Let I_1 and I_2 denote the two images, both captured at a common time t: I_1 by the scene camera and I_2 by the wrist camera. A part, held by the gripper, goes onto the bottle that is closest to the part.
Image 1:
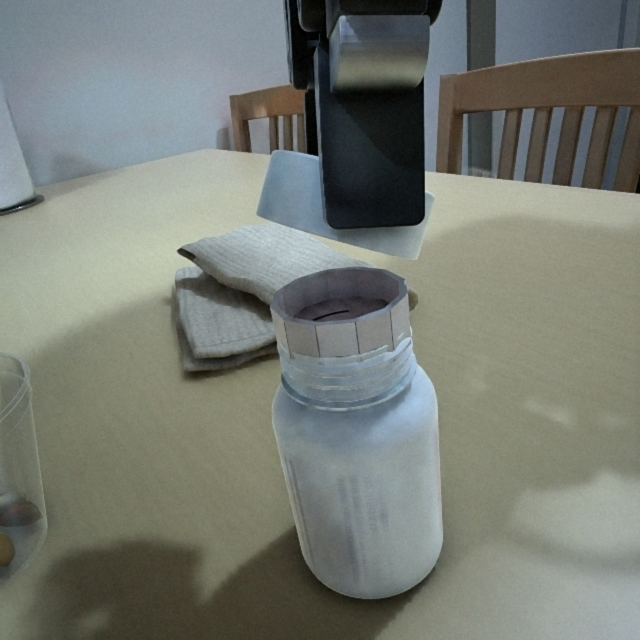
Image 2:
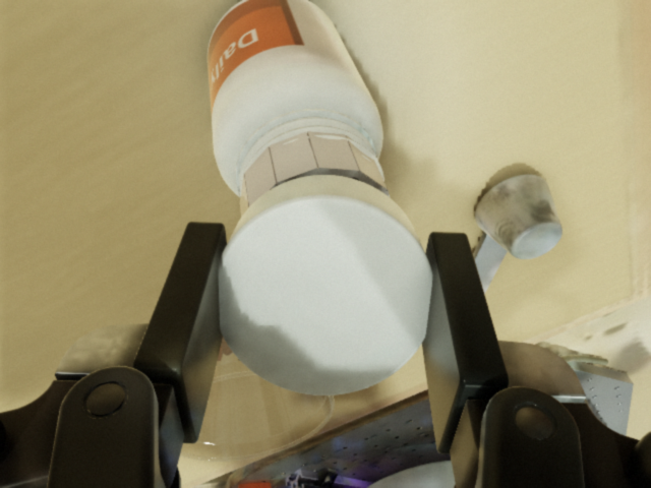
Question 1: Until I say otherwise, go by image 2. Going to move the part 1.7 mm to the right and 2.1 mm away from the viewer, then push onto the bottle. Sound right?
Not yet. Tilt the part's back end 6° to the right and 27° away from the viewer, pivoting on its leading end. Then make that move, and push it straight on.
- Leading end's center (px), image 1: x=336, y=237
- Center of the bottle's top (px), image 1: x=338, y=292
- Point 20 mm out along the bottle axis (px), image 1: x=328, y=222
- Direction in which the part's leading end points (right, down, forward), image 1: [-0.27, 0.94, 0.20]
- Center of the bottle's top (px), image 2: x=320, y=229
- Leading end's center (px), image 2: x=324, y=270
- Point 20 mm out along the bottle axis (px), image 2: x=337, y=290
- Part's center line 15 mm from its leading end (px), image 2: x=323, y=299
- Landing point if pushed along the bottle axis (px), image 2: x=312, y=225
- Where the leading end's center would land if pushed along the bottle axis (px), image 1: x=343, y=288
